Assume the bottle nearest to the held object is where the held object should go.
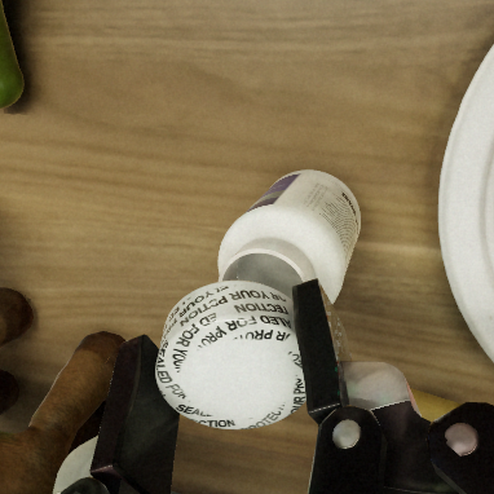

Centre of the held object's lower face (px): (235, 332)
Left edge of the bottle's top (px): (217, 287)
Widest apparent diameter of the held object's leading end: 141 px
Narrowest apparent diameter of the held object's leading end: 104 px
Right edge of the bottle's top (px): (311, 300)
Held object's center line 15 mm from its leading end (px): (234, 375)
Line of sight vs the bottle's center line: 30°
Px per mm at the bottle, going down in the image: 2.8
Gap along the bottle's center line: 32.6 mm
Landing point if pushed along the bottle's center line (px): (267, 282)
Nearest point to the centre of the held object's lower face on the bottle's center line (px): (231, 345)
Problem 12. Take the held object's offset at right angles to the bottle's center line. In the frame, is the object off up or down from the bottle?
up
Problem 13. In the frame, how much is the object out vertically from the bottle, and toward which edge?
4.1 mm, toward the top edge
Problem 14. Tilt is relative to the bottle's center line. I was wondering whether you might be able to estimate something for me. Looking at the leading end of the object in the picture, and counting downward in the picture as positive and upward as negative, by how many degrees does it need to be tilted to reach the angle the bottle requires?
+14°
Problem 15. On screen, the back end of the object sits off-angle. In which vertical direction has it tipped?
Down
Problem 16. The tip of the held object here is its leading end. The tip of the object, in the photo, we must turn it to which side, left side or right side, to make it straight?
right
